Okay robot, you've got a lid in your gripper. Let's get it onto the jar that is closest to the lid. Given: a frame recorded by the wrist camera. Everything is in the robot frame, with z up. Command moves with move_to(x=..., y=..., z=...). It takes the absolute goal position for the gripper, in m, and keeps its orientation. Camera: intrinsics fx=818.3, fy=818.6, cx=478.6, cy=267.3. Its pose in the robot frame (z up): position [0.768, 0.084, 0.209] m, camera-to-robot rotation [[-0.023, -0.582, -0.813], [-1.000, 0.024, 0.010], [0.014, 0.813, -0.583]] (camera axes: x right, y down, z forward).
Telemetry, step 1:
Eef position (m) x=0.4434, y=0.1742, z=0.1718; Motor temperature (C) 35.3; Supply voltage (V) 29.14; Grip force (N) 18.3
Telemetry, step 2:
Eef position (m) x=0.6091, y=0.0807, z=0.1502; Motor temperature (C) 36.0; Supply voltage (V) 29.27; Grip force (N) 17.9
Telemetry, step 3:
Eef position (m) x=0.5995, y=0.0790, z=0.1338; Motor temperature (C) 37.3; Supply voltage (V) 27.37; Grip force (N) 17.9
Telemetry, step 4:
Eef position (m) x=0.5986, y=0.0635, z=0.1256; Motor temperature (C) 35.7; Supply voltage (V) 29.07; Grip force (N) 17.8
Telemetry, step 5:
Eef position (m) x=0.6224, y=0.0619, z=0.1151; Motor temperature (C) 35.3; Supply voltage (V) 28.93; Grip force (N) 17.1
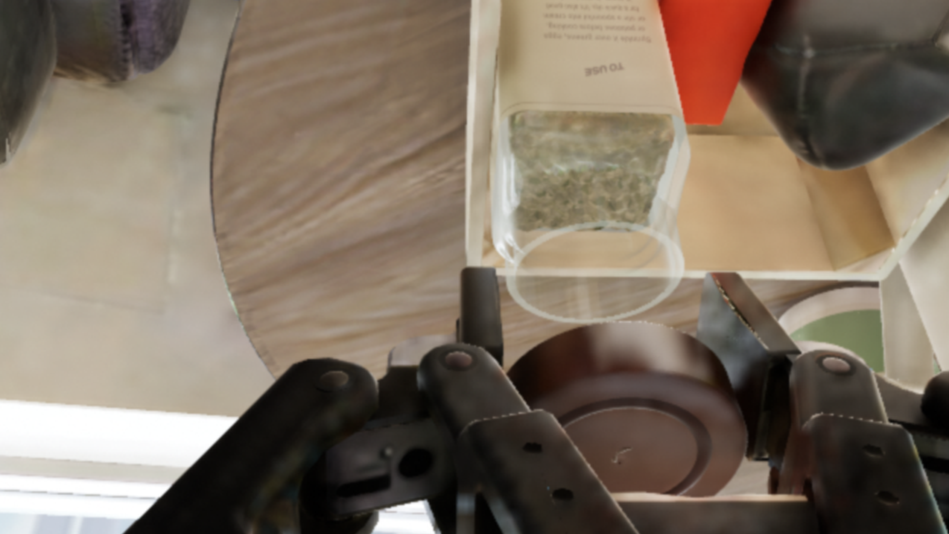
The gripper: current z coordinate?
0.1151 m

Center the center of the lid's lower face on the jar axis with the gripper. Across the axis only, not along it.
move_to(x=0.6174, y=0.0614, z=0.1151)

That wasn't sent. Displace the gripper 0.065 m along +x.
move_to(x=0.6874, y=0.0619, z=0.1151)
